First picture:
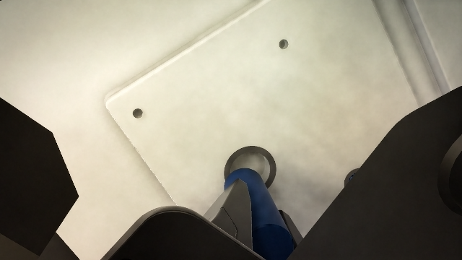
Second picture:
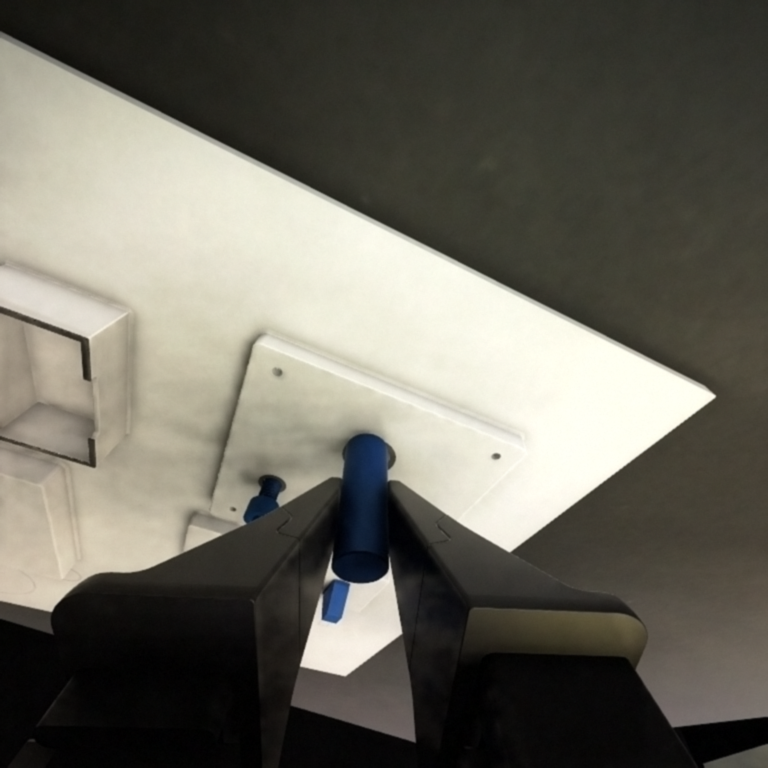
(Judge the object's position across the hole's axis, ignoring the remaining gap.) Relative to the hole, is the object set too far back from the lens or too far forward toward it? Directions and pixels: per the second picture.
Too far forward toward the lens, 6.3 mm.
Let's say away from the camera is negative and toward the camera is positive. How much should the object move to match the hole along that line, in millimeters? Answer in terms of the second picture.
-6.3 mm
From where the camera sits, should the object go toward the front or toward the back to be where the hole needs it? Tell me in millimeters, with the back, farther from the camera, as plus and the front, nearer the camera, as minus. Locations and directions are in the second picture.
+6.3 mm
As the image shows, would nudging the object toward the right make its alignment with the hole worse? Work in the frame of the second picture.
No
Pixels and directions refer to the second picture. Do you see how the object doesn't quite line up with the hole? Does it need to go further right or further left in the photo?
It needs to go further right.
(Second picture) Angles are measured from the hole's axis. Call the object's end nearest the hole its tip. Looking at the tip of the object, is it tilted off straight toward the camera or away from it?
Away
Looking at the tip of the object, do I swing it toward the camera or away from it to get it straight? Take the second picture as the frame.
Toward
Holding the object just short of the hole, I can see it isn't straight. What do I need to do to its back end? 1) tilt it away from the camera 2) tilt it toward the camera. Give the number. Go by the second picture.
1
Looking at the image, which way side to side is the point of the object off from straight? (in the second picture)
Left
